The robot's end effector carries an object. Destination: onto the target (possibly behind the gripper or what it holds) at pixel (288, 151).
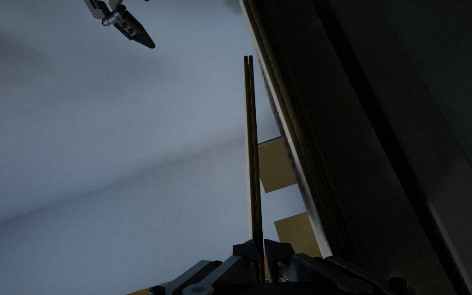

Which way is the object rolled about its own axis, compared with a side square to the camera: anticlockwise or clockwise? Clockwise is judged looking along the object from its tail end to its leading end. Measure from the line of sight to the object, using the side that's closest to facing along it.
Anticlockwise
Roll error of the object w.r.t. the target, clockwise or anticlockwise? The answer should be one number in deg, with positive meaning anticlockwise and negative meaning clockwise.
+2
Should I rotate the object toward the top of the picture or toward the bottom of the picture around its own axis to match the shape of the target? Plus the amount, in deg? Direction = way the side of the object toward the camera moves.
Down, 2 degrees
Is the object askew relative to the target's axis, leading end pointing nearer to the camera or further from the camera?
Further
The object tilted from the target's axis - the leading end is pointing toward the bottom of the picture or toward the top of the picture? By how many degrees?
Down, 16 degrees
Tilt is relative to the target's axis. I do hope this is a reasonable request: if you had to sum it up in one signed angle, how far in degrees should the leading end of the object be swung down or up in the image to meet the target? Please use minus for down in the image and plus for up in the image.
+16°
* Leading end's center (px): (255, 197)
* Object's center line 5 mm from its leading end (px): (250, 197)
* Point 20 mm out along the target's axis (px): (268, 158)
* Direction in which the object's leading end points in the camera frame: [1.00, -0.04, -0.01]
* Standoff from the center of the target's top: 43.0 mm
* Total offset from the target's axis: 32.5 mm
